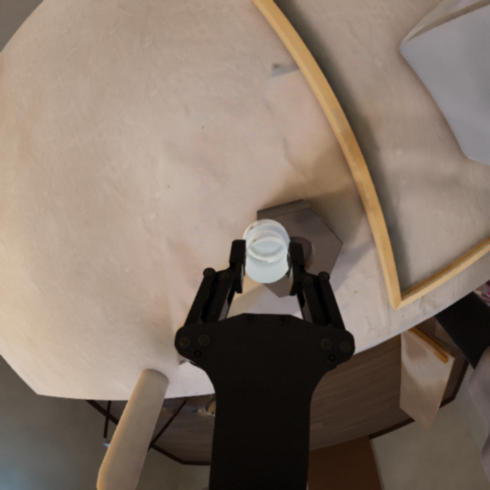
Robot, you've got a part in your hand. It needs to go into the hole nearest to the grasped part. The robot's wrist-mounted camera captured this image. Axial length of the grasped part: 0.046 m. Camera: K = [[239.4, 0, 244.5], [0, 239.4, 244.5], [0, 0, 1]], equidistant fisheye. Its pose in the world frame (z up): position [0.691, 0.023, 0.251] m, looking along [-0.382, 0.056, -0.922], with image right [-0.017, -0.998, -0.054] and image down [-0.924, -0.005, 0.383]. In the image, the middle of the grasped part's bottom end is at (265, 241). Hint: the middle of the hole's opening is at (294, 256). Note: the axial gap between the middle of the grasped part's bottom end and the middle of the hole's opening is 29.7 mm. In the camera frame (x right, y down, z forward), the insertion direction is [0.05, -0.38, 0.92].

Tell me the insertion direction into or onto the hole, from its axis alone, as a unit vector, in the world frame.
[0.00, 0.00, -1.00]
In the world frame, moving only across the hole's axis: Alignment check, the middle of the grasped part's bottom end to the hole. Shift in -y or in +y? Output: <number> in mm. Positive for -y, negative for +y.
30
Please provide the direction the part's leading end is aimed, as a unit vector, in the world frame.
[-0.05, -0.01, -1.00]
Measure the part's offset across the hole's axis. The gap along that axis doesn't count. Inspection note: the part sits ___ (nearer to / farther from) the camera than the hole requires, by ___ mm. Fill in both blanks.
Nearer to, 34 mm
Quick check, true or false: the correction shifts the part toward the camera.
False
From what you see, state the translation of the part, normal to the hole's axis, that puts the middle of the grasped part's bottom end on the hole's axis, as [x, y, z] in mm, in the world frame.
[-27.9, -29.7, 0.0]
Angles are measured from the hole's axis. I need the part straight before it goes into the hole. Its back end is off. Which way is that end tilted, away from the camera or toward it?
Toward the camera.
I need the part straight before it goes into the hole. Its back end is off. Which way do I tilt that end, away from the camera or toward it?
Away from the camera.
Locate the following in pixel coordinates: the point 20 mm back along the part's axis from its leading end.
(265, 249)
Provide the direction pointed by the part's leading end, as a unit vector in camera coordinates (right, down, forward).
[0.06, -0.33, 0.94]
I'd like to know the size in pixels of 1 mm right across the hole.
1.0
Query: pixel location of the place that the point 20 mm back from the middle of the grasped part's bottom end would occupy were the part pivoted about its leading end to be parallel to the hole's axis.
(265, 251)
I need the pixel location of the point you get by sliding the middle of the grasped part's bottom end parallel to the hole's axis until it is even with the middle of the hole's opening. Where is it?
(264, 229)
